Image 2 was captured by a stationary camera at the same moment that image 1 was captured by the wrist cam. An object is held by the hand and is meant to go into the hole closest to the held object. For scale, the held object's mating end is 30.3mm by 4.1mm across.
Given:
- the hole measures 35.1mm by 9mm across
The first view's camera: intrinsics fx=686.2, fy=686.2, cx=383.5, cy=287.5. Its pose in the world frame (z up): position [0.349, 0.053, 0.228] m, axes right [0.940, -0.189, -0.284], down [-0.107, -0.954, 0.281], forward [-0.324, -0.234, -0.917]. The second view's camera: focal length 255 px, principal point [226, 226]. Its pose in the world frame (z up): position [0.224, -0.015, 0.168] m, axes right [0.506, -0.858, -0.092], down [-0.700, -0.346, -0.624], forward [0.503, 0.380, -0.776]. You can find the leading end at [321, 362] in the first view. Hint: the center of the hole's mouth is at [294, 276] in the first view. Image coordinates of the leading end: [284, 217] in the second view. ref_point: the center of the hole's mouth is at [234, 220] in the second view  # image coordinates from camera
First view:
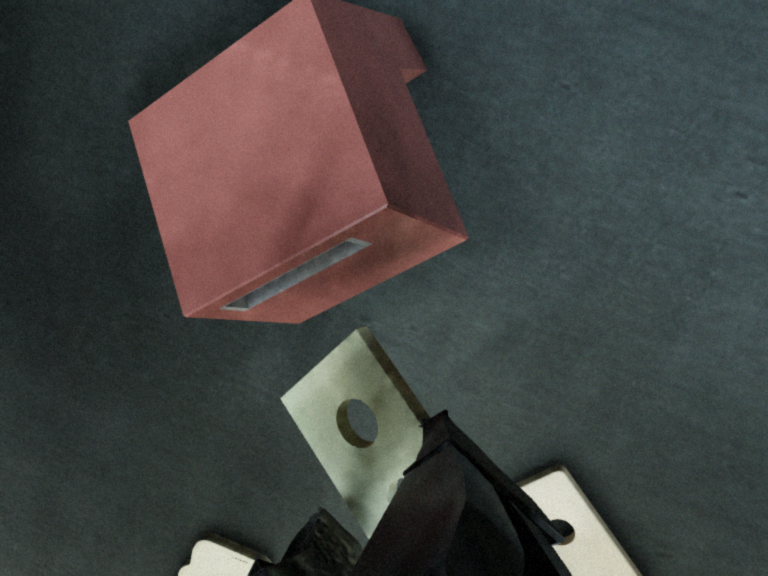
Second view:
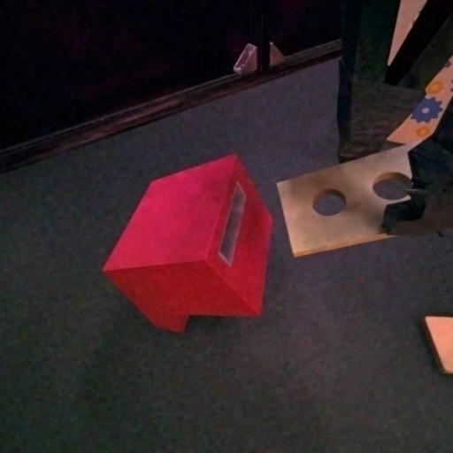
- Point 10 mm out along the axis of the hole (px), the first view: [307, 317]
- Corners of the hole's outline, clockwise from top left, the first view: [224, 306], [346, 240], [366, 246], [248, 308]
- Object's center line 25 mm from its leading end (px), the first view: [383, 458]
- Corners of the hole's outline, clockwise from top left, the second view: [237, 183], [245, 197], [230, 264], [219, 250]
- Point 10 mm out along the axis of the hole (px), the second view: [256, 216]
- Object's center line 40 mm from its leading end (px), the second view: [406, 187]
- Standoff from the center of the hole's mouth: 20.5 mm
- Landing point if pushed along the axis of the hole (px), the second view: [235, 226]
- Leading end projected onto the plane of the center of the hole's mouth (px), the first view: [293, 280]
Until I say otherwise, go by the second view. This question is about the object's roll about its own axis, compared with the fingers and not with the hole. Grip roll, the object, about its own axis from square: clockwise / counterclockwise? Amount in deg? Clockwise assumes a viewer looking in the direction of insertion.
Counterclockwise, 13 deg
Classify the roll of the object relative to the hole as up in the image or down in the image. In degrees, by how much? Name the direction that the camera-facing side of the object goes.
Down, 14 deg
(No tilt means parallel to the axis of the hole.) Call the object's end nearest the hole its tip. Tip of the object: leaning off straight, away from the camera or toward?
Toward
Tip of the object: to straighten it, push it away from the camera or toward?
Away
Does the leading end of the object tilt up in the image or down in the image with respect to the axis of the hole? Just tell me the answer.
Down
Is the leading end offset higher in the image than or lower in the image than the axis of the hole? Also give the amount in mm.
Lower, 2.3 mm
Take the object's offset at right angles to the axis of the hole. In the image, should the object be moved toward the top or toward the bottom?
Top
